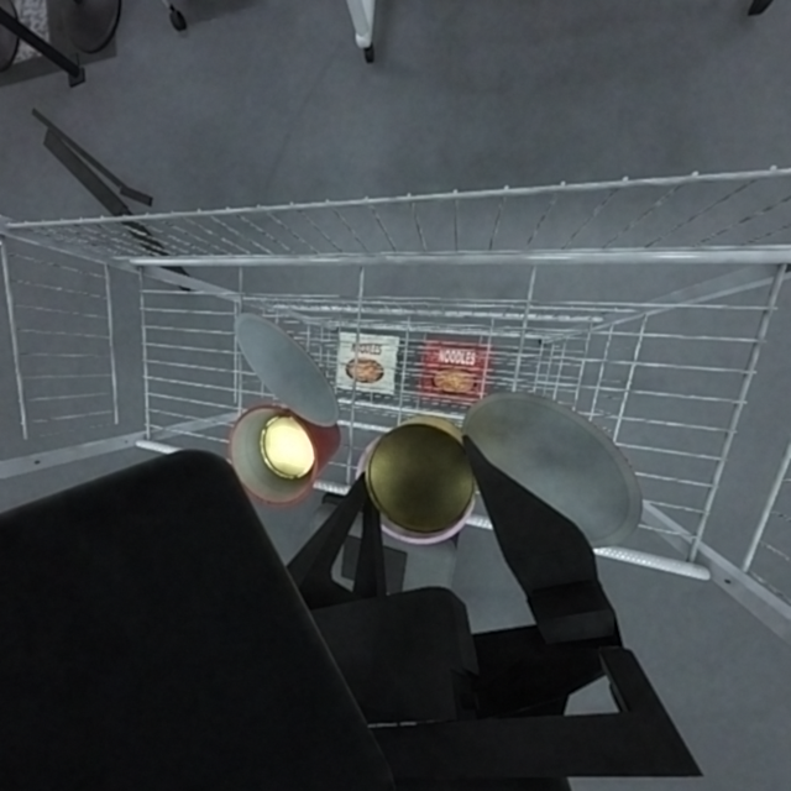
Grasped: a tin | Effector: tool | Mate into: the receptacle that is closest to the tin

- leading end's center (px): (427, 457)
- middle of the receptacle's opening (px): (412, 486)
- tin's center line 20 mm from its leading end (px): (423, 467)
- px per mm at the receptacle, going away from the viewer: 1.2
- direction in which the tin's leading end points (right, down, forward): [0.25, -0.05, 0.97]
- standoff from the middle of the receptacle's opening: 10.5 mm
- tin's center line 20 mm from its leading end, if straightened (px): (423, 469)
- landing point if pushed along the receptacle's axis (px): (428, 452)

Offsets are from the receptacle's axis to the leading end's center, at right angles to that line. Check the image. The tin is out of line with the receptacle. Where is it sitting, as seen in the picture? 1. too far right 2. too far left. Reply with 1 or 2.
1

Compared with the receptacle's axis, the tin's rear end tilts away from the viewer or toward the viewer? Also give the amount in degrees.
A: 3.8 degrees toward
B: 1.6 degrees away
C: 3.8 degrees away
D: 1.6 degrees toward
A

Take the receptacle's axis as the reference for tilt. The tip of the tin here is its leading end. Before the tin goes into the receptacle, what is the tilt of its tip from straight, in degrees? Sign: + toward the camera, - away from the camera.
-3.8°

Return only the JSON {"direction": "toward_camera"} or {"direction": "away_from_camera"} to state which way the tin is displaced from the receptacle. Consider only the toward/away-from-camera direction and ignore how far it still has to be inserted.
{"direction": "toward_camera"}

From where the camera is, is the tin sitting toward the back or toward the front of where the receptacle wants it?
front
